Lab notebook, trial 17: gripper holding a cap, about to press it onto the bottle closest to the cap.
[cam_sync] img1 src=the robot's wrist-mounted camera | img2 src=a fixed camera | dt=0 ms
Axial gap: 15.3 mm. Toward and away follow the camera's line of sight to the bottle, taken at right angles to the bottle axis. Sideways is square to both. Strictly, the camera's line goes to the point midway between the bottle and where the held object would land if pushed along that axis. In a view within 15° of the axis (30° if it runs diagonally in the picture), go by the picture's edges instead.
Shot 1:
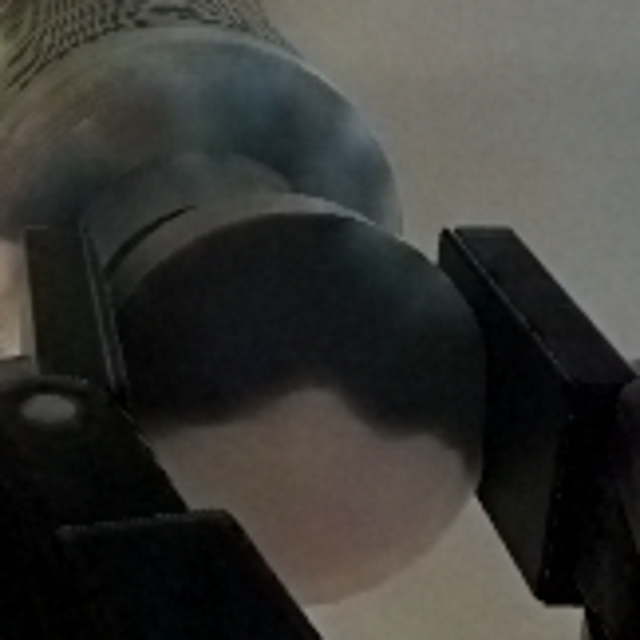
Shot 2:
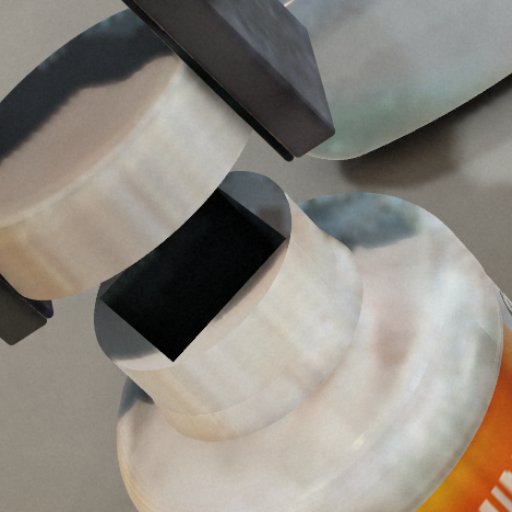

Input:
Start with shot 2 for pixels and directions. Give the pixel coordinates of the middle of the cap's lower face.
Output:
(132, 183)

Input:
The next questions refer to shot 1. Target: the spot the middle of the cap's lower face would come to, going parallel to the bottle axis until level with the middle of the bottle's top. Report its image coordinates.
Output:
(237, 317)

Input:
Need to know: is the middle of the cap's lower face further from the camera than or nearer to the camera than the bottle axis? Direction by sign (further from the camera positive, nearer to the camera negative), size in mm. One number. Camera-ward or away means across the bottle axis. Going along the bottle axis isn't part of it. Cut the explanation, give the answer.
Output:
-0.4

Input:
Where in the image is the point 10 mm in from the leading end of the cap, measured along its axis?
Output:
(287, 405)

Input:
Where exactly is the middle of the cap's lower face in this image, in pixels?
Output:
(266, 378)

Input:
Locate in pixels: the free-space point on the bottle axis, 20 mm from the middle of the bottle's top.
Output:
(255, 412)

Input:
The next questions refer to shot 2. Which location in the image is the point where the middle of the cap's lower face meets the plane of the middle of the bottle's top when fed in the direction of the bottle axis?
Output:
(202, 253)

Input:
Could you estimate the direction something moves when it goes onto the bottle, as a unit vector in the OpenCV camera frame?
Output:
[0.55, 0.56, 0.63]

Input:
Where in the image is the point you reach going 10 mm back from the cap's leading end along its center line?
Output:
(82, 126)

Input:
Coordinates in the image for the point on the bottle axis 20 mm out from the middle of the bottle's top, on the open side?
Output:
(97, 176)

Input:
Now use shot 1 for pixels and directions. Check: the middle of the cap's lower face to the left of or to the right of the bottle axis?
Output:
Right

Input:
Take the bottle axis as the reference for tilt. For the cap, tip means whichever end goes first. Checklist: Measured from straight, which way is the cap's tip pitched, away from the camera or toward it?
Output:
The tip is pitched 11.0° away from the camera.

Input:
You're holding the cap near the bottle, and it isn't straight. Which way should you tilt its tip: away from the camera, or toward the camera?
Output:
toward

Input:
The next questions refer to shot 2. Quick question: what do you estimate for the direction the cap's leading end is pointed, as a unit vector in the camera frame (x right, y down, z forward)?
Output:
[0.58, 0.67, 0.46]

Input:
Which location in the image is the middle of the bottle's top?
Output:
(191, 269)

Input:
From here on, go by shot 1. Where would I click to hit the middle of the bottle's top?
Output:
(218, 329)

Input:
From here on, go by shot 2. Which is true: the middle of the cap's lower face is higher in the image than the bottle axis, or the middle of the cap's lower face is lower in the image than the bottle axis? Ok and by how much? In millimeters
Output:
Higher, 2.4 mm

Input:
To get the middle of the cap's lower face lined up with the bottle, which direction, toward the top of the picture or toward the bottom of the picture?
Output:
Down
